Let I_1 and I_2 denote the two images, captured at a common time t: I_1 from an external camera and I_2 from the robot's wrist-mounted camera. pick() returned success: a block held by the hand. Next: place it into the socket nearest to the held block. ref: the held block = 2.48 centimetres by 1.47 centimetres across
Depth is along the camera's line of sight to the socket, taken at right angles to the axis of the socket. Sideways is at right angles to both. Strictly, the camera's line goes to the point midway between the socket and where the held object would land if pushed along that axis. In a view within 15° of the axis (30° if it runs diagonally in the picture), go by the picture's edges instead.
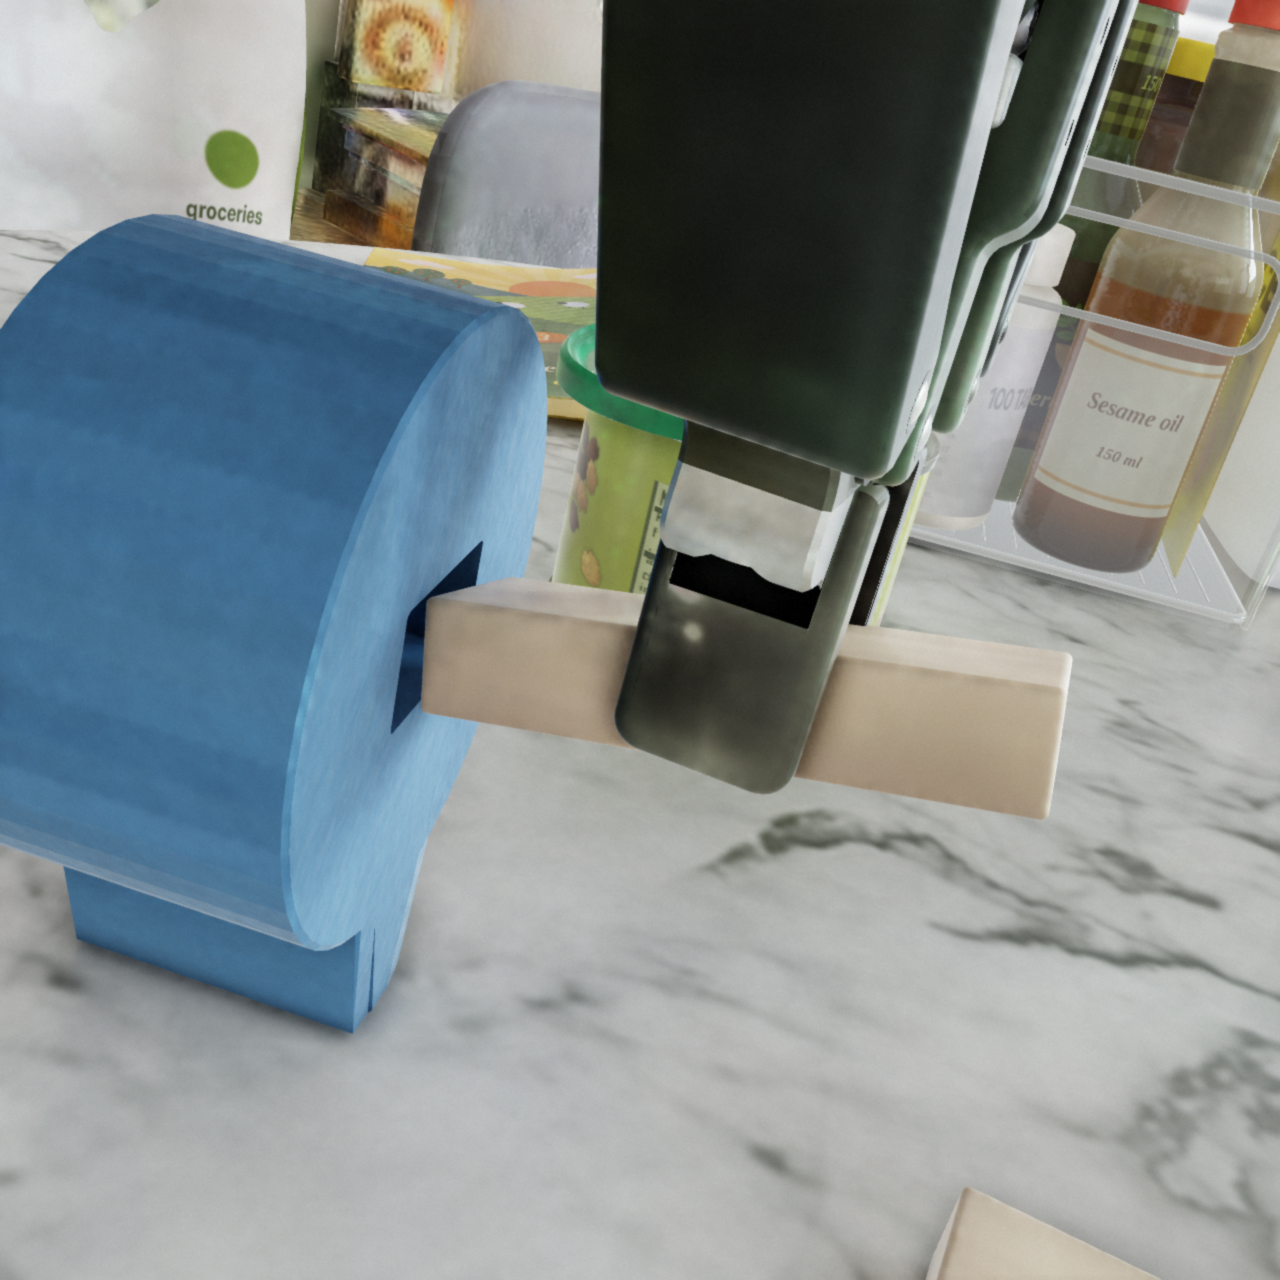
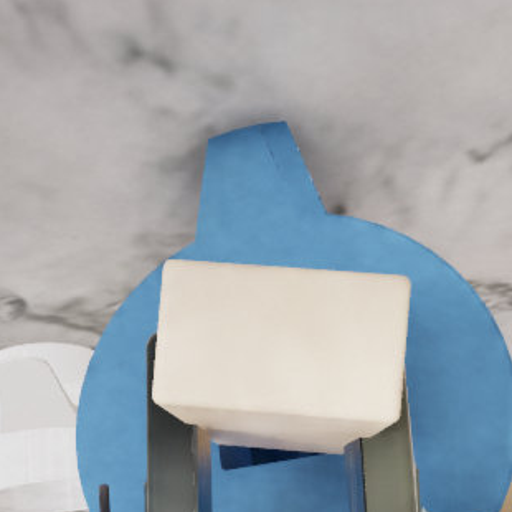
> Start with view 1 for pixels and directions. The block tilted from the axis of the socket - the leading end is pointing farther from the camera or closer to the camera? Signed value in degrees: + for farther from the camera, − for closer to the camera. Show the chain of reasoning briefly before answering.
If it were straight, the block would be seen about 76° from end-on
It's seen about 65° from end-on
Its back end leans 76 - 65 = 11° closer to the camera, so its leading end points farther from the camera
=> 11
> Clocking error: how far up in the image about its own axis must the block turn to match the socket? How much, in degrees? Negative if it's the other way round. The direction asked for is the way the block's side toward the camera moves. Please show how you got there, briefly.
Across its leading end, its midline runs from (462, 694) to (469, 585)
Matched to the socket, that would run from (468, 690) to (463, 588)
So it's rolled about 13° up in the image
=> -13
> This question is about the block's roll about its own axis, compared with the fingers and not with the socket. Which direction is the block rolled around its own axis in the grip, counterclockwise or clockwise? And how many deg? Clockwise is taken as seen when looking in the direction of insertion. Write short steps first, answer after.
Across its leading end, its midline runs from (462, 694) to (469, 585)
Square in the fingers, that would run from (465, 692) to (465, 586)
So it's rolled about 7° clockwise
=> 7° clockwise
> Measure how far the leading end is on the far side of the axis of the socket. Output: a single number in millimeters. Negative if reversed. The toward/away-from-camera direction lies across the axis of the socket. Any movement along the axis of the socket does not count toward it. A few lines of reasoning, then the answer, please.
View 1: leading end at (465, 640), socket at (439, 632)
View 2: leading end at (282, 410), socket at (285, 415)
Let g be the gap along the axis, d the offset away from view 1's camera, and s the offset downward in view 1
s ≈ -0.1 mm
In view 1 it looks 3.6 mm out along the axis: 0.97 g + 0.26 d = 3.6
In view 2 it looks -0.1 mm across the axis (right is positive): -0.68 d + 0.73 s = -0.1
Solving: g = 3.7 mm, d = 0.0 mm
=> 0.0
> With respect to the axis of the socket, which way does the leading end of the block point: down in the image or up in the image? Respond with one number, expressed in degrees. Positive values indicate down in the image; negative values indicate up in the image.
7
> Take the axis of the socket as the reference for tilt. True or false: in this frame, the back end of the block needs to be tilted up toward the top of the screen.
False
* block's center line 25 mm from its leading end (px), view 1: (645, 667)
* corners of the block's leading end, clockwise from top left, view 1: (424, 596), (508, 575), (501, 677), (417, 713)
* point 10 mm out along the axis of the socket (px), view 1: (510, 654)
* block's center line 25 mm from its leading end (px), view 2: (282, 396)
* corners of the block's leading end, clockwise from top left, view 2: (220, 367), (352, 377), (345, 455), (213, 444)
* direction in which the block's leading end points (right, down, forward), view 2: [0.06, 0.03, 1.00]
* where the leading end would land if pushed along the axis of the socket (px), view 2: (285, 416)
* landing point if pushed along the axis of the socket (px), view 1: (439, 632)
